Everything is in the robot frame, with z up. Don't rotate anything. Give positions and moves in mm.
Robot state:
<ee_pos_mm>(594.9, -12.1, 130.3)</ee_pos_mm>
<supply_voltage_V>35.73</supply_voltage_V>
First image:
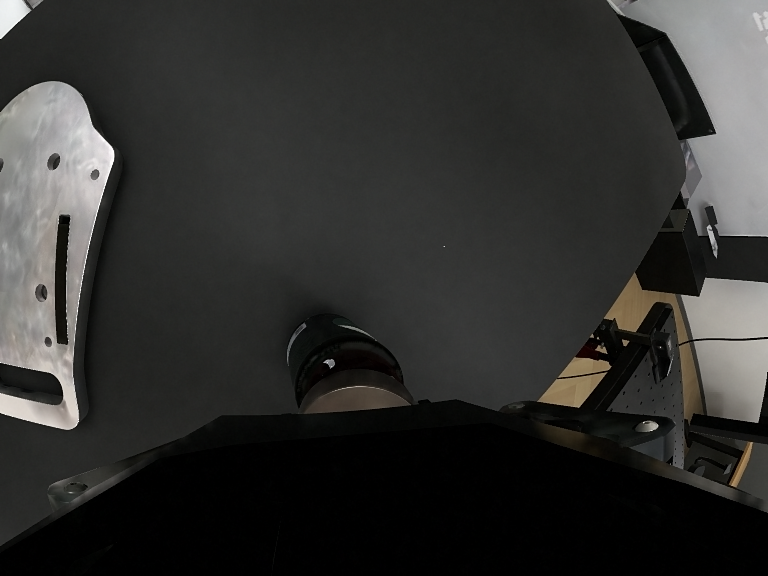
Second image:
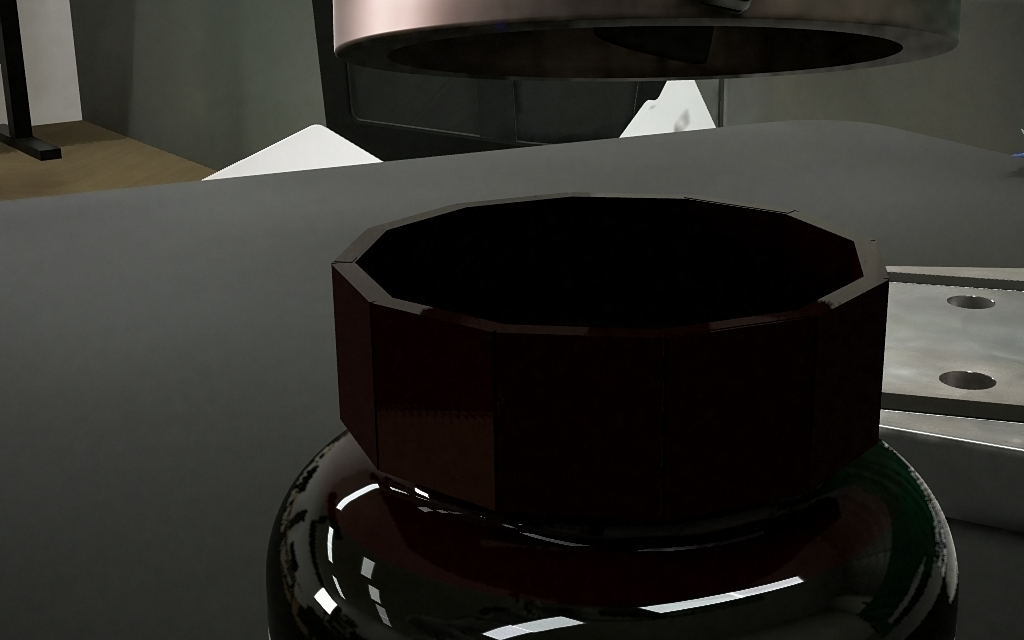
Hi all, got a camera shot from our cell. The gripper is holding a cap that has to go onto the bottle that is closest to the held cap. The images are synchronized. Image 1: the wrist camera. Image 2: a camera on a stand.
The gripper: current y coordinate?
-12.1 mm

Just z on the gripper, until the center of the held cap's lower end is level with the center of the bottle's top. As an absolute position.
(594.9, -12.1, 114.3)
